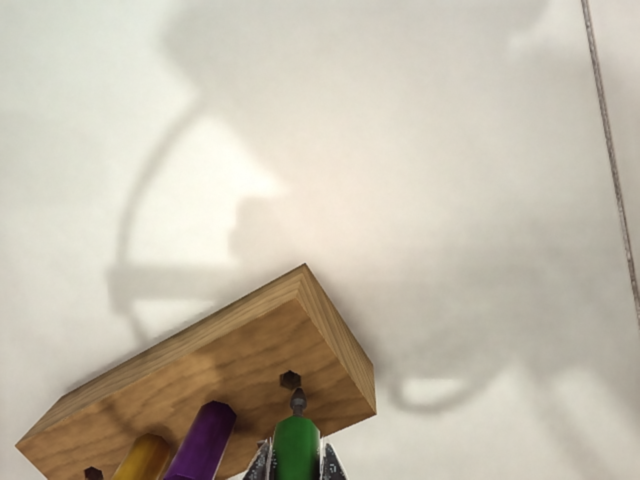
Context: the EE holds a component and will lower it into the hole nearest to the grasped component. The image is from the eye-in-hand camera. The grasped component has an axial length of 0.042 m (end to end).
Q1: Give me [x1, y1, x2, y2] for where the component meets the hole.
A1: [220, 320, 380, 480]
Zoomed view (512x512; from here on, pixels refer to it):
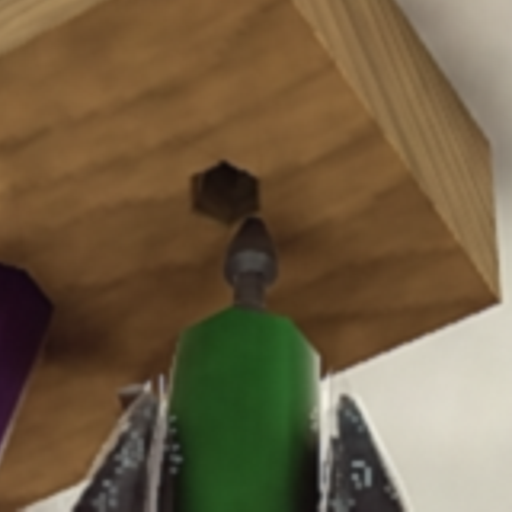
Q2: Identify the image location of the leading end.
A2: (253, 222)
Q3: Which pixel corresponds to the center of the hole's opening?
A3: (225, 196)
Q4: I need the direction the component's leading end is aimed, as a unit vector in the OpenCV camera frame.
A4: [0.00, -0.36, 0.93]
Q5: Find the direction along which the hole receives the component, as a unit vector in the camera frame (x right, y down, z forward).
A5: [0.07, -0.33, 0.94]
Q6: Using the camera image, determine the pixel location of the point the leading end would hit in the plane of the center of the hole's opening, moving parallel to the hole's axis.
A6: (255, 213)
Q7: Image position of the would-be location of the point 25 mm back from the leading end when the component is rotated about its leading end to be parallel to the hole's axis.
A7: (211, 453)
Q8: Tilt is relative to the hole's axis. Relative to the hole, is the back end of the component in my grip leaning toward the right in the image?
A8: Yes
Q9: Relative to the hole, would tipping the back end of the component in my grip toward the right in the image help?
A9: No
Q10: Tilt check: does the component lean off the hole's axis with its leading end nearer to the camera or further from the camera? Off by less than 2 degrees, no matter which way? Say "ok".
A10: ok
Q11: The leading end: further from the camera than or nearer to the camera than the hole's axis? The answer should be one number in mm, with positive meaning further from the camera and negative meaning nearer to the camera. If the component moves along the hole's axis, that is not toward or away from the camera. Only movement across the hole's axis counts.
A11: 1
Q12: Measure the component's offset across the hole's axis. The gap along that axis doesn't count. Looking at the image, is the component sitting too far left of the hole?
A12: No
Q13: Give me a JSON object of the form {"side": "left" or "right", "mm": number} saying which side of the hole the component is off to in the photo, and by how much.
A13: {"side": "right", "mm": 3}
